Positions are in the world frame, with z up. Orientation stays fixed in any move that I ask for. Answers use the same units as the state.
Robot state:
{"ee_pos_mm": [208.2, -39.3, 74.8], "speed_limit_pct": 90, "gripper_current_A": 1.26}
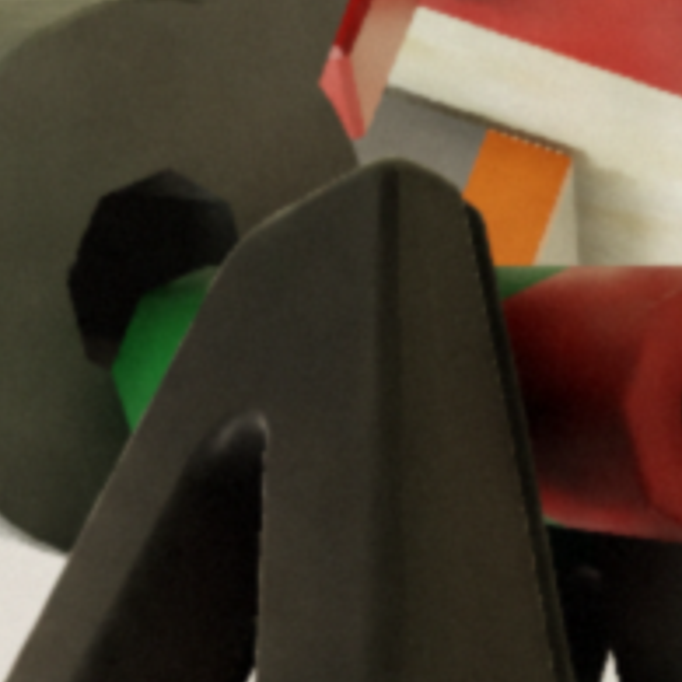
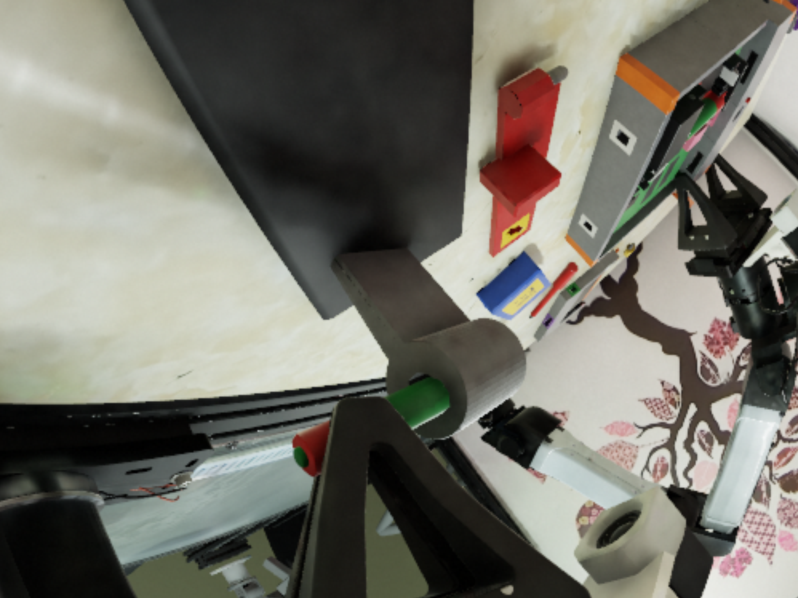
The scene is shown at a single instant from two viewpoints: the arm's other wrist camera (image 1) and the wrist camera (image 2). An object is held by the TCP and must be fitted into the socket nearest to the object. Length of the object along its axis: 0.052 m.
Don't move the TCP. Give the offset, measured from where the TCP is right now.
[0.0, 0.0, 0.0]
